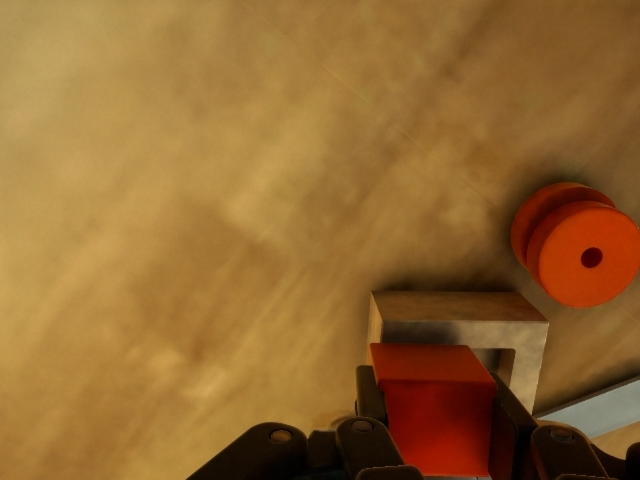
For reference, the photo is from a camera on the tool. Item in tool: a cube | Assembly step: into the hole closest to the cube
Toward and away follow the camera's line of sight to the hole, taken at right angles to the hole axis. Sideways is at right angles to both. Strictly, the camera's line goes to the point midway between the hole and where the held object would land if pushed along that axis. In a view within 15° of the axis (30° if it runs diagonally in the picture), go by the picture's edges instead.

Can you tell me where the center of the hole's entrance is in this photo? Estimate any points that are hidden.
(454, 391)
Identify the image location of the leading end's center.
(417, 383)
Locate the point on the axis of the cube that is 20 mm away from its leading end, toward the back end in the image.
(427, 410)
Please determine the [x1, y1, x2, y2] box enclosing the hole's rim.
[396, 347, 516, 432]
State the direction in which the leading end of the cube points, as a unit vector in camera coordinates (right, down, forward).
[0.03, -0.13, 0.99]
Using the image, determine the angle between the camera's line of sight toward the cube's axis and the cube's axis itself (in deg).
24.1
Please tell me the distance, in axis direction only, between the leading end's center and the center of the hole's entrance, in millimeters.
4.5
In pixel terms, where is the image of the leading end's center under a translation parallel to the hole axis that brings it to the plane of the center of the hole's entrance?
(414, 376)
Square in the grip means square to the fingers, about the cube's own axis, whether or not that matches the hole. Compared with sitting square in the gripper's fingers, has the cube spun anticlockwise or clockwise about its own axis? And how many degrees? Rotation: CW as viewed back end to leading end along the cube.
1.0° anticlockwise
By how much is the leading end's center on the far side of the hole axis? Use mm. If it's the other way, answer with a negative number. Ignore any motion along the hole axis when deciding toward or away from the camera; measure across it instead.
-12.4
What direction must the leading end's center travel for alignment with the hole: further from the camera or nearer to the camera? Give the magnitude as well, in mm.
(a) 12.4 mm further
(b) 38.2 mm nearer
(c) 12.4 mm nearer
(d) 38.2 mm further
a
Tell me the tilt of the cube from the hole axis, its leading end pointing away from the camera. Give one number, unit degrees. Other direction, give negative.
11.6
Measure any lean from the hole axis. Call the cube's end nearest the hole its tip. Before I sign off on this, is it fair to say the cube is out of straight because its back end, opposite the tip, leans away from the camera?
No
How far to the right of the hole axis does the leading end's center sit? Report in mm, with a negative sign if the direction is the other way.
-10.7
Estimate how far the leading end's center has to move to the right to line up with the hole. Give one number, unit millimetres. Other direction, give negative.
10.7
